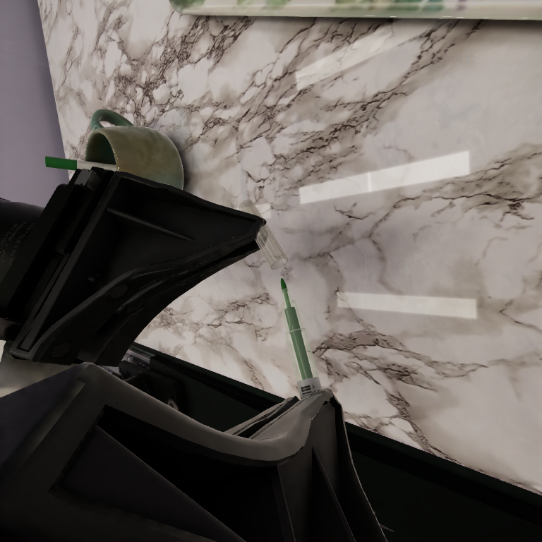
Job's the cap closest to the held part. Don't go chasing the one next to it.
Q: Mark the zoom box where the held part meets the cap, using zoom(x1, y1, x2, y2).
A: zoom(240, 230, 340, 330)
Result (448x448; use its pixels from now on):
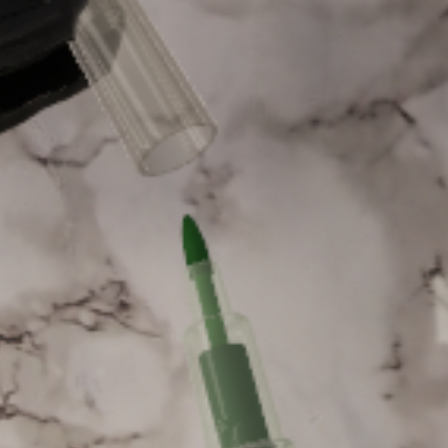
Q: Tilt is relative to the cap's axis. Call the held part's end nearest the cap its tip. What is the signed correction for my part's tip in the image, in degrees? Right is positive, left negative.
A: -15°
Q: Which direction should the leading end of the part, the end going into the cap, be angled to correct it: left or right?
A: left
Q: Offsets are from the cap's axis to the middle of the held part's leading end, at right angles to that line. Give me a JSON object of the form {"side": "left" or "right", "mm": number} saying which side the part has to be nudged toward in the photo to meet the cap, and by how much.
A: {"side": "right", "mm": 2.9}
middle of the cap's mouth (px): [177, 149]
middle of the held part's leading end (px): [186, 214]
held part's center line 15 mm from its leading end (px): [219, 343]
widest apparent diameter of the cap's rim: 75 px
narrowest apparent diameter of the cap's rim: 29 px
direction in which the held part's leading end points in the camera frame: [-0.22, -0.89, 0.39]
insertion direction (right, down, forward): [-0.46, -0.80, 0.38]
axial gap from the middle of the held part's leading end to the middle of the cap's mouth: 8.0 mm
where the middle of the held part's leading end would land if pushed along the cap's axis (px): [152, 156]
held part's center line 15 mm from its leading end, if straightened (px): [253, 329]
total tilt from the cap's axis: 15°
